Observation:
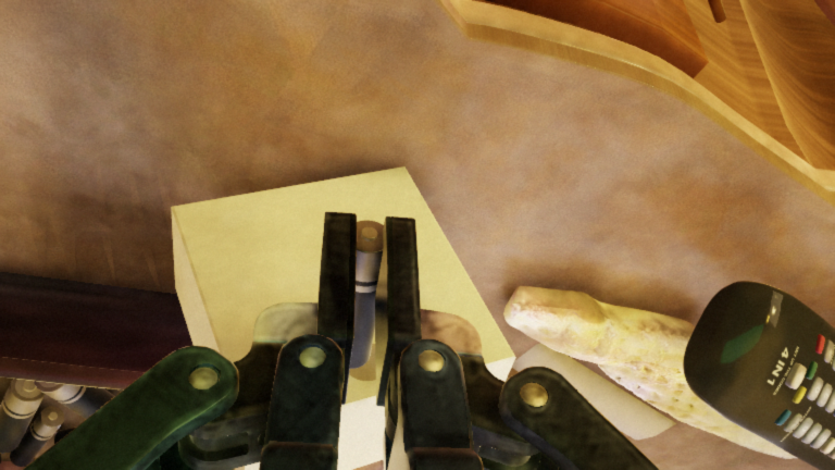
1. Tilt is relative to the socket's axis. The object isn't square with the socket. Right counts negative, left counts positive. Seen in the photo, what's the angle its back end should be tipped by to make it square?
-2°
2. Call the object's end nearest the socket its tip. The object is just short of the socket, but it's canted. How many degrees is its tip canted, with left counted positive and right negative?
-2°
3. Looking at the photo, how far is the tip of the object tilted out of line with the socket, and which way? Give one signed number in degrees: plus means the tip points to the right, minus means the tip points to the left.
2°
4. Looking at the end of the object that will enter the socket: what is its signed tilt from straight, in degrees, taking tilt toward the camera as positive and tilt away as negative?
2°
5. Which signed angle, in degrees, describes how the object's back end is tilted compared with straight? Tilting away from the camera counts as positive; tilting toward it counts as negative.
+2°
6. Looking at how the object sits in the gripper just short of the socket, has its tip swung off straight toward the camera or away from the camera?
Its tip has swung 2° toward the camera.
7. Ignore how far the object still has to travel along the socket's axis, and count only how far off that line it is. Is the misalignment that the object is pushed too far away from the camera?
No
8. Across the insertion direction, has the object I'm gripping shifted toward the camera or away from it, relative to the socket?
It has shifted toward the camera.
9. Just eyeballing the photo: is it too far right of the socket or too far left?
It's too far left.
